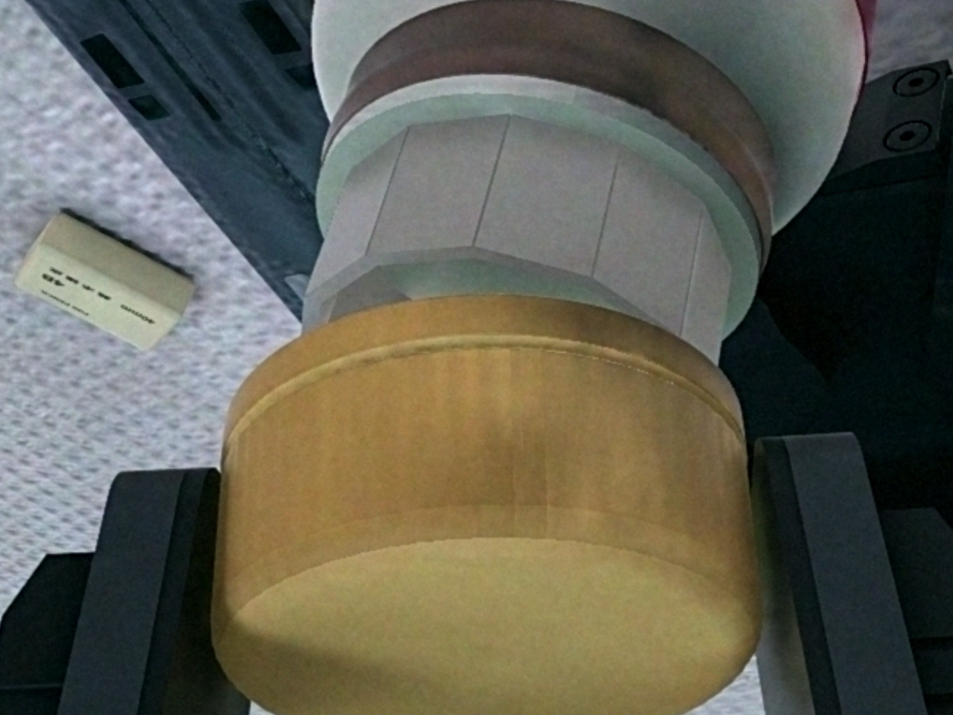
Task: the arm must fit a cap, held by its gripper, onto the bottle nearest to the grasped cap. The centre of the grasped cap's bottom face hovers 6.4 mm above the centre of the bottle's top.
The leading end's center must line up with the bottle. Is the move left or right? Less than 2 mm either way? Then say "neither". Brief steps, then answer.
Leading end at (484, 441), bottle at (499, 378)
Gap along the axis ≈ 6.4 mm
Pushed straight on, it lands at (501, 374)
Its miss has a component of 1.6 px right
Scale that way ≈ 12.43 px/mm
Offset = 1.6 / 12.43 = 0.1 mm
Final answer: neither
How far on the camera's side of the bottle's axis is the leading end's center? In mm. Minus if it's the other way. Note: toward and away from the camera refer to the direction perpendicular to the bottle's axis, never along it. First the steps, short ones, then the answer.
Leading end at (484, 441), bottle at (499, 378)
Gap along the axis ≈ 6.4 mm
Pushed straight on, it lands at (501, 374)
Its miss has a component of 5.2 px toward the camera
Scale that way ≈ 6.69 px/mm
Offset = 5.2 / 6.69 = 0.8 mm
Final answer: 0.8
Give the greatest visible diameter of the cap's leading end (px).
516
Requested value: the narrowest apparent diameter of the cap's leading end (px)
265
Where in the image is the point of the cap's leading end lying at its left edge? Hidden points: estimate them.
(224, 428)
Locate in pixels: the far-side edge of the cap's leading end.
(455, 556)
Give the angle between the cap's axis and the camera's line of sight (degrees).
60
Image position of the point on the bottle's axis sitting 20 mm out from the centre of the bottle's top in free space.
(440, 604)
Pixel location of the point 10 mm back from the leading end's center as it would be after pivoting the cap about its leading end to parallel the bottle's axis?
(454, 556)
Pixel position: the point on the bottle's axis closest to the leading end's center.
(481, 446)
